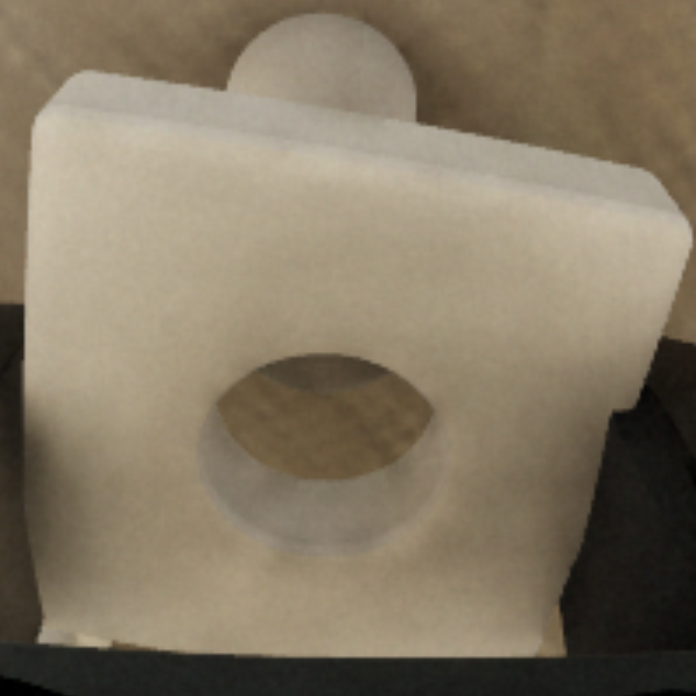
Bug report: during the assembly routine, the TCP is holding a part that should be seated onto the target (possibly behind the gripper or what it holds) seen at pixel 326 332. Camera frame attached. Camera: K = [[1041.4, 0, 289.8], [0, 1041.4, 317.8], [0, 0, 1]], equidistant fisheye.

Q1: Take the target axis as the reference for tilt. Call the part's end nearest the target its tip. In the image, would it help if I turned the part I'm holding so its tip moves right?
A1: No

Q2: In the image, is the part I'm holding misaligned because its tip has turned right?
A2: Yes

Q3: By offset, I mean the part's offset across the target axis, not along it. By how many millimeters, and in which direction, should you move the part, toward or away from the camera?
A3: 4.3 mm toward the camera

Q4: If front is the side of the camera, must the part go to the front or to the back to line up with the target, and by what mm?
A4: To the front, 4.3 mm.

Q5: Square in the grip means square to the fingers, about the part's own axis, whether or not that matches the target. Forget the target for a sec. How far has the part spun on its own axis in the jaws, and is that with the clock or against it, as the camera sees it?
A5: 9 degrees with the clock

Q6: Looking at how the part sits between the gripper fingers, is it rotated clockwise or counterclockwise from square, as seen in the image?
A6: Clockwise

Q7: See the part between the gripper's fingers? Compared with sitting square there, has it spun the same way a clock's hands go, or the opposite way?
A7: It has spun the same way as a clock's hands, by 9°.
